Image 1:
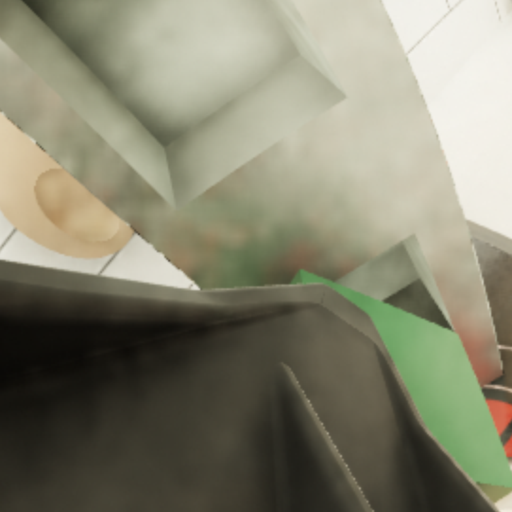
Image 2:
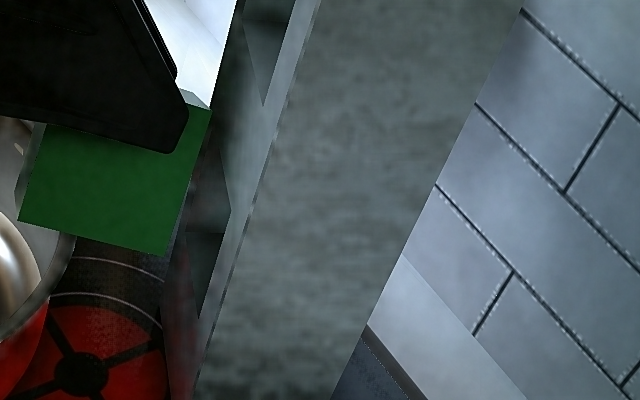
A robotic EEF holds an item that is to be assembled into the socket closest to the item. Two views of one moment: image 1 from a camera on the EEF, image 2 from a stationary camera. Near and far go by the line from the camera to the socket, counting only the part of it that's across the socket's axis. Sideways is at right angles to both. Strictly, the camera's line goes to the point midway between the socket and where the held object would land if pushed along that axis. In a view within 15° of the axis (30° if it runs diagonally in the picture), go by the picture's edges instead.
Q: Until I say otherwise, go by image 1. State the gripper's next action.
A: Tilt the item's tail end 8.6° right and 10.1° away from the camera, pivoting on its leading end. Twist it 31.6° clockwise, as seen from its tail end. Shift the item 8.4 mm right and 10.3 mm away from the camera. Then push it straight in.
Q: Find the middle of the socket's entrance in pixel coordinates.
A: [381, 325]
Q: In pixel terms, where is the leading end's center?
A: [349, 348]
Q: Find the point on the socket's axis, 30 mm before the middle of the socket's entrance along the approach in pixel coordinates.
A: [437, 436]
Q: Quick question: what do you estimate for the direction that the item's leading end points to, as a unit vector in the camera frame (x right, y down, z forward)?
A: [-0.03, -0.69, 0.73]
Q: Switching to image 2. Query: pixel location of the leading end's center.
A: [179, 172]
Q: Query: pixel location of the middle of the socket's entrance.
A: [205, 222]
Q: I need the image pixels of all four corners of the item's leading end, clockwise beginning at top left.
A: [192, 92], [212, 111], [164, 257], [148, 226]
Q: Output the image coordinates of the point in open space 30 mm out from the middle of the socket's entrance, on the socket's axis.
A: [90, 219]
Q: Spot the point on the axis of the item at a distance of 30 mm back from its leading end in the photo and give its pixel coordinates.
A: [64, 140]
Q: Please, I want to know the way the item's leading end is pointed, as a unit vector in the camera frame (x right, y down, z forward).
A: [0.90, 0.26, 0.36]
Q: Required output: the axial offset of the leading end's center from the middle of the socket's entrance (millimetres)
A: 8.3 mm
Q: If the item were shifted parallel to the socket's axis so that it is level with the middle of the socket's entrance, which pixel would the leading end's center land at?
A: [210, 173]
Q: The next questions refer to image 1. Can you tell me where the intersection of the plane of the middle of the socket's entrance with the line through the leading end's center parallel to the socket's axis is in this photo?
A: [336, 319]
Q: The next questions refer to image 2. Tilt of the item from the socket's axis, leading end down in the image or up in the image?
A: Down
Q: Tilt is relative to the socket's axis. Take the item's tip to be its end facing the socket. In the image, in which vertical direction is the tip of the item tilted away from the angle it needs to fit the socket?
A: Down
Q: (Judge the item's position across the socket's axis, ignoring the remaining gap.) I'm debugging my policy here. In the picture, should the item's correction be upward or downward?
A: Downward
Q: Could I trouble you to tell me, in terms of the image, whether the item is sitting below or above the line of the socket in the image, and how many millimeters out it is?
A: Above, 12.9 mm
